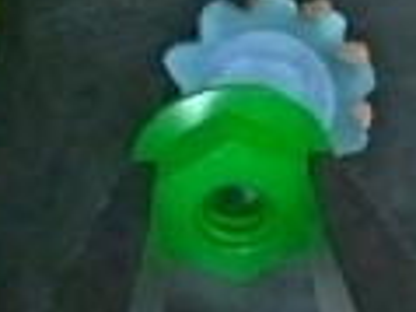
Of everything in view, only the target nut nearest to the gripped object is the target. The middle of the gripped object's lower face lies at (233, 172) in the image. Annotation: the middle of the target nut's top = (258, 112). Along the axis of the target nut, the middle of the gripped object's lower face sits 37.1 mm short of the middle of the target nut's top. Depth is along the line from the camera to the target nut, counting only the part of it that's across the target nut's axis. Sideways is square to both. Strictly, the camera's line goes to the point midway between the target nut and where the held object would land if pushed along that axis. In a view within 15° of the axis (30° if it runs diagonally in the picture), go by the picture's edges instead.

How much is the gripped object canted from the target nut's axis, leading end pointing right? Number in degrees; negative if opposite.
-16
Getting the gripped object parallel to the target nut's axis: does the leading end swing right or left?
right
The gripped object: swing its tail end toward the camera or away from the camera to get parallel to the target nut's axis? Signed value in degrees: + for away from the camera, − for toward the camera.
-10
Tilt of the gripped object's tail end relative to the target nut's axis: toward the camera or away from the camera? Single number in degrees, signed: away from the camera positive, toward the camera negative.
10
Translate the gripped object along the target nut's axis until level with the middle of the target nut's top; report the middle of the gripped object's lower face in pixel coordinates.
(259, 114)
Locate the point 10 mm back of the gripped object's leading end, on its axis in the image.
(235, 209)
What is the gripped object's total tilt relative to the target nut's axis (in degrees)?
19 degrees
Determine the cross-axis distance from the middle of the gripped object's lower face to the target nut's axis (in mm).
0.6 mm
